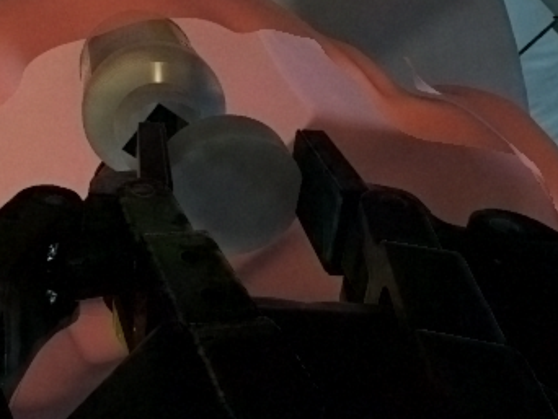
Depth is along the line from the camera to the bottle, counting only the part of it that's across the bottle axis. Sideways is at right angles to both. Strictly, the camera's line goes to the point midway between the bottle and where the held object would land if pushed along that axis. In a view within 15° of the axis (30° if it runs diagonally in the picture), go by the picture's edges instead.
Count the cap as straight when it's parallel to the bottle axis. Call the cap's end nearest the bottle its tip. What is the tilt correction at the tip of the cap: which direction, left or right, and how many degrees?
Left, 3°
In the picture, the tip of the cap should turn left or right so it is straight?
left
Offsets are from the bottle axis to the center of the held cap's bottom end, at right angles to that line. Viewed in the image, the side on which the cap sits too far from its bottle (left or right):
Right
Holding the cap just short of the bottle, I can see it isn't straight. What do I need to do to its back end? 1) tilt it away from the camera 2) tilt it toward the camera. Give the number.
2
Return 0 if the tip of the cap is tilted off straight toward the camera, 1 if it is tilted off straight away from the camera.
0
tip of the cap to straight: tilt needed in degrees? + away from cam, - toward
+5°
